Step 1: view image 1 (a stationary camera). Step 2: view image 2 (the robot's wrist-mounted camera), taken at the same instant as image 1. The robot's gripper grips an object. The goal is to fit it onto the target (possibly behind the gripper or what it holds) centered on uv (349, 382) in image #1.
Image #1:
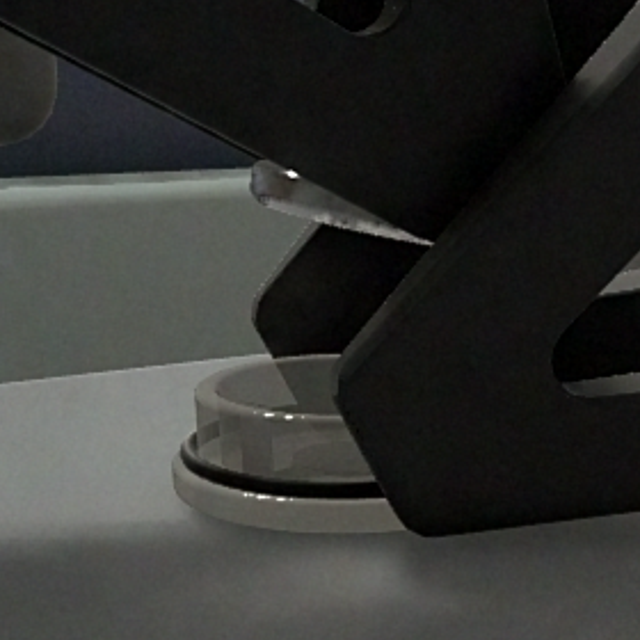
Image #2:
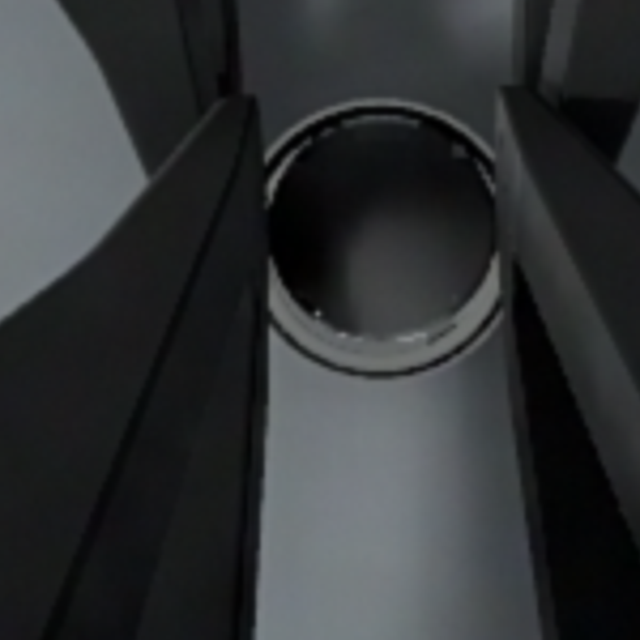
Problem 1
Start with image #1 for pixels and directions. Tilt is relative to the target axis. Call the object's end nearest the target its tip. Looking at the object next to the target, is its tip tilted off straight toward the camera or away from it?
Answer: Its tip is tilted off toward the camera.
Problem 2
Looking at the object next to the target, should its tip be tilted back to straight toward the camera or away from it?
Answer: Its tip should be tilted back away from the camera.
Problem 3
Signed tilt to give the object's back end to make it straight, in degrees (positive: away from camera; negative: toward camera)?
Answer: -3°
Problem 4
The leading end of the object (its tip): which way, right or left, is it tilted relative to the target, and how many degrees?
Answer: Left, 11°
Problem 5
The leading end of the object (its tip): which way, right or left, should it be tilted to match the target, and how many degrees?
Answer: Right, 11°
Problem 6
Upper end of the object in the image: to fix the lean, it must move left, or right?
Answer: left
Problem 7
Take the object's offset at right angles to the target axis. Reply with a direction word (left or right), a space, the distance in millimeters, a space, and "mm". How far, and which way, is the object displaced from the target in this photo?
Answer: right 2 mm
